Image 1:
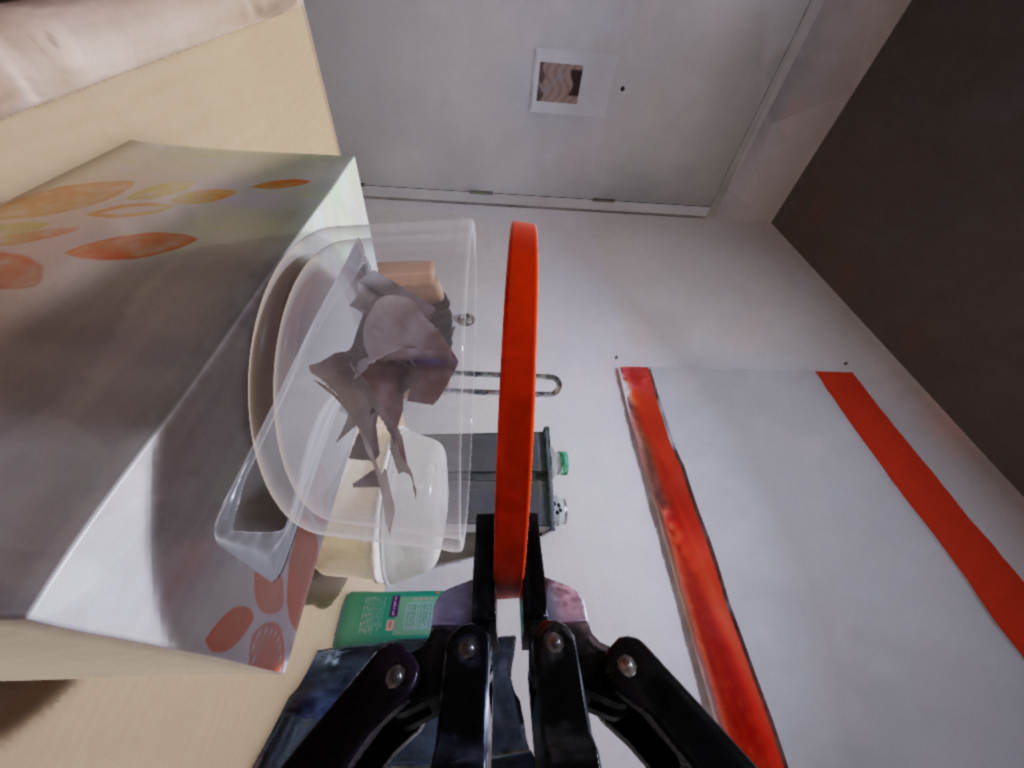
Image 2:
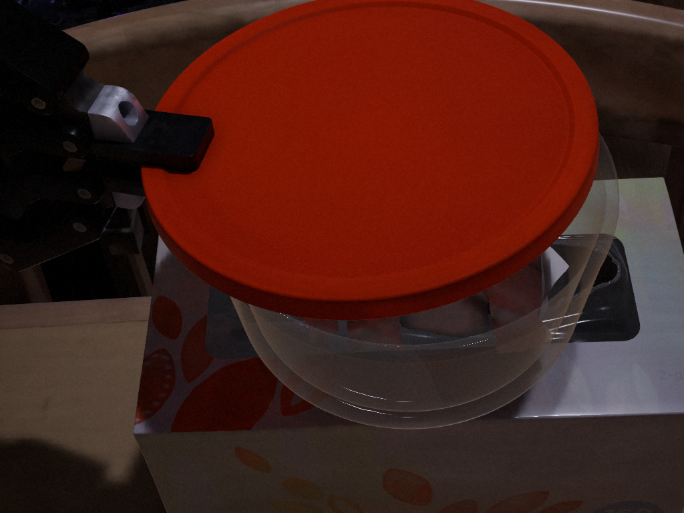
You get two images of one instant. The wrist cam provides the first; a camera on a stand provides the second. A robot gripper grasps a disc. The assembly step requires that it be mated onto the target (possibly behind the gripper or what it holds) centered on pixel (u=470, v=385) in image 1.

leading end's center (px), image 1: (505, 404)
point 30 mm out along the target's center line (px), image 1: (530, 387)
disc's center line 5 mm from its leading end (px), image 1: (516, 405)
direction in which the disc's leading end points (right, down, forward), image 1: [-1.00, -0.04, 0.01]
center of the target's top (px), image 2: (406, 179)
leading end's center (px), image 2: (367, 143)
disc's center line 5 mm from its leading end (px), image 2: (365, 132)
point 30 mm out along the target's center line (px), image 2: (405, 119)
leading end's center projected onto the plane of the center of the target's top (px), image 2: (368, 176)
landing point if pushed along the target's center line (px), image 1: (469, 403)
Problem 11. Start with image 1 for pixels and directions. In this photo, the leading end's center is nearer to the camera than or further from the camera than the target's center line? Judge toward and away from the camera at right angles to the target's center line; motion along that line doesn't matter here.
nearer
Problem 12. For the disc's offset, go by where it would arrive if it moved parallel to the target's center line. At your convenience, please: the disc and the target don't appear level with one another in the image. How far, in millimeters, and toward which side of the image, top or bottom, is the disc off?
Toward the bottom, 8.9 mm
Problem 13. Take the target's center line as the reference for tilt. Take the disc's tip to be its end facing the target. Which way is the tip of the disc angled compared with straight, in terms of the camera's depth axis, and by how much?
Away from the camera, 5°
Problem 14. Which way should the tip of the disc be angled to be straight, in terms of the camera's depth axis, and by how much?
Toward the camera, 5°
